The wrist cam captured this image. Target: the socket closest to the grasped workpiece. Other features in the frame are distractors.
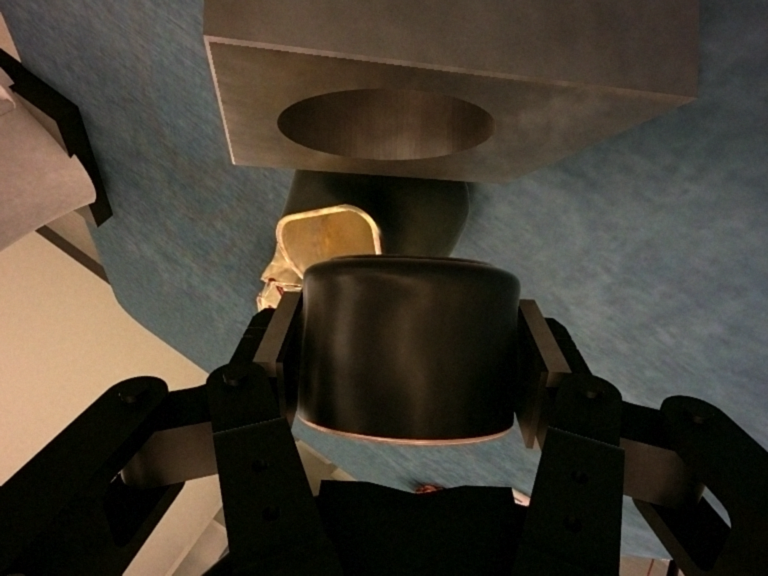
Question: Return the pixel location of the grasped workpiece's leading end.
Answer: [411, 263]
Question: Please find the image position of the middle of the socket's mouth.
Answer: [386, 131]
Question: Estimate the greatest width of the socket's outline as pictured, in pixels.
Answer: 218
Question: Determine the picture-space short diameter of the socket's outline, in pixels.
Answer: 71
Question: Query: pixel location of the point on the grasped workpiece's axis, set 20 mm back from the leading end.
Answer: [408, 338]
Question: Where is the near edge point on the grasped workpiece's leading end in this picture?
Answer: [414, 253]
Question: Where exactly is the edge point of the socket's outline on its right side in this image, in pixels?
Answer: [493, 132]
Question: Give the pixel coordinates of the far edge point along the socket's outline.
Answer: [388, 159]
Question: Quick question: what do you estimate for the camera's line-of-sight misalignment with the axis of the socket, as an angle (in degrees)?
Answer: 72.3
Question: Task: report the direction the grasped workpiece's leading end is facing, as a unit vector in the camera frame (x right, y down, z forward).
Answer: [0.04, -1.00, 0.04]
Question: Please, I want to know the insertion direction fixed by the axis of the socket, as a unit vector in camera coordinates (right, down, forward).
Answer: [0.02, -1.00, 0.01]
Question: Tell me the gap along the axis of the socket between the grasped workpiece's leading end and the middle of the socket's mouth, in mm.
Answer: 35
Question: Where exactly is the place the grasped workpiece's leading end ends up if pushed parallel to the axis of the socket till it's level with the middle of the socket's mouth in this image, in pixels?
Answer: [413, 131]
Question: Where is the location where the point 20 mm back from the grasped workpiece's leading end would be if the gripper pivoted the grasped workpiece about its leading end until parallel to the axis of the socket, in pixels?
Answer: [410, 338]
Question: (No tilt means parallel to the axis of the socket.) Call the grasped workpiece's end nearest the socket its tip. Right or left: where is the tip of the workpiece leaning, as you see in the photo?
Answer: right
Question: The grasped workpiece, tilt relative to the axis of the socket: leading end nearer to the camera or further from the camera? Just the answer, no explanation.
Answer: Further
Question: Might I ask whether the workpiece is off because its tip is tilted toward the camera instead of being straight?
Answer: No
